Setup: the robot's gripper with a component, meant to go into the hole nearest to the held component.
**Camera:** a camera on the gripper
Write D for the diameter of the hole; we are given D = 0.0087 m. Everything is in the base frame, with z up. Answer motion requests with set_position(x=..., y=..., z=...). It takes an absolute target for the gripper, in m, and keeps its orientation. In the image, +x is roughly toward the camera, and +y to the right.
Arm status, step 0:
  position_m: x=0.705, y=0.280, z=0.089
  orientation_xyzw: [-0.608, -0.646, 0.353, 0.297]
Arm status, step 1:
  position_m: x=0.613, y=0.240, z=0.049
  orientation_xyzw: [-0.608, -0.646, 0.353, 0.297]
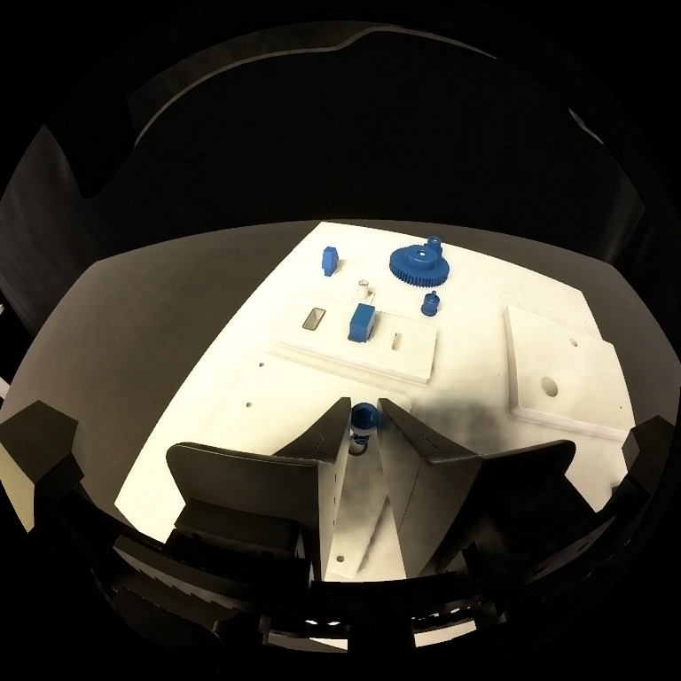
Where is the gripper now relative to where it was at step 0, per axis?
x=-0.092, y=-0.040, z=-0.040
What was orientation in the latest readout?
[-0.608, -0.646, 0.353, 0.297]
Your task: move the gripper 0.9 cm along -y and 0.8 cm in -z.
set_position(x=0.613, y=0.231, z=0.041)
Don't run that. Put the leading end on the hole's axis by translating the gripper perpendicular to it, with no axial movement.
set_position(x=0.614, y=0.238, z=0.049)
